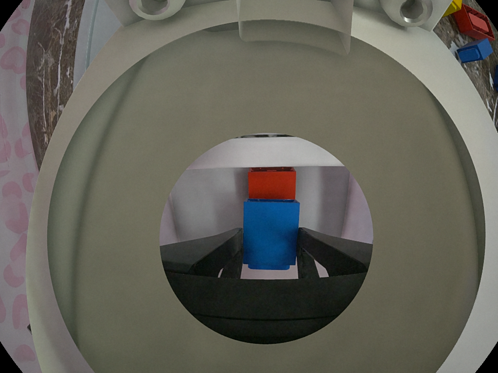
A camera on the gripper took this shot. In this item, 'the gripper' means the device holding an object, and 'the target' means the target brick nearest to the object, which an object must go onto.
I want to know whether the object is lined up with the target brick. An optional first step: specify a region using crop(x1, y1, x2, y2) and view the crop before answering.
crop(210, 120, 350, 260)
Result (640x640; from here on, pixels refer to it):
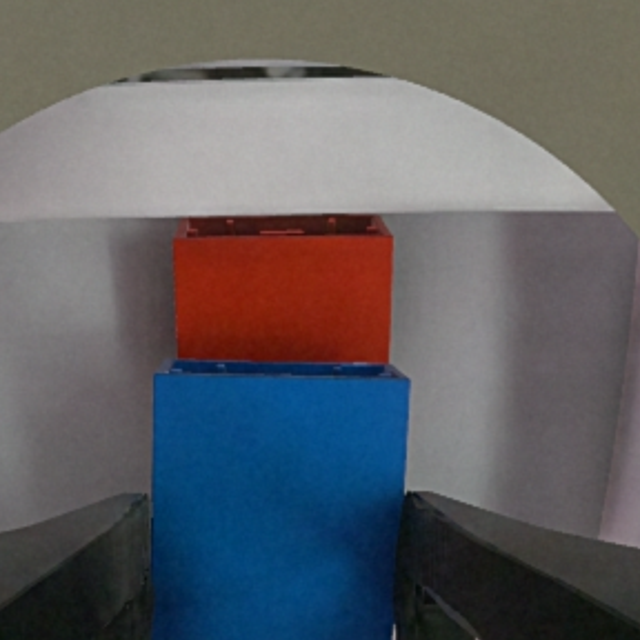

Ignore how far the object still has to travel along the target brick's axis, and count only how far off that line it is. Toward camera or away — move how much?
15.0 mm toward the camera.

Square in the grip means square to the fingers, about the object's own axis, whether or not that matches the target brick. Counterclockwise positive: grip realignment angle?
+2°

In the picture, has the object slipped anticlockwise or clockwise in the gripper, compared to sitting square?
clockwise

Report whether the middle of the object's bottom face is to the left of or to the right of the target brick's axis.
Left

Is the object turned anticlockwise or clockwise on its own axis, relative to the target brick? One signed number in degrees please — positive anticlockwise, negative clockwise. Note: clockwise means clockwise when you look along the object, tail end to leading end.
-2

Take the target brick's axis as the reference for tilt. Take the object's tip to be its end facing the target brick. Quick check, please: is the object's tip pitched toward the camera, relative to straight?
No
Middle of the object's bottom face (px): [274, 495]
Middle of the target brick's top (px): [284, 363]
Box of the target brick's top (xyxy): [171, 235, 395, 479]
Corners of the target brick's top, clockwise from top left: [171, 237], [395, 235], [385, 477], [180, 479]
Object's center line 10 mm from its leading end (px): [276, 514]
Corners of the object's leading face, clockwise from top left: [165, 358], [392, 363], [376, 621], [161, 615]
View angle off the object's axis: 15 degrees
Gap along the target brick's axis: 13.0 mm
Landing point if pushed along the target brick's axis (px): [273, 454]
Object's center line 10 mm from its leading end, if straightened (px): [275, 532]
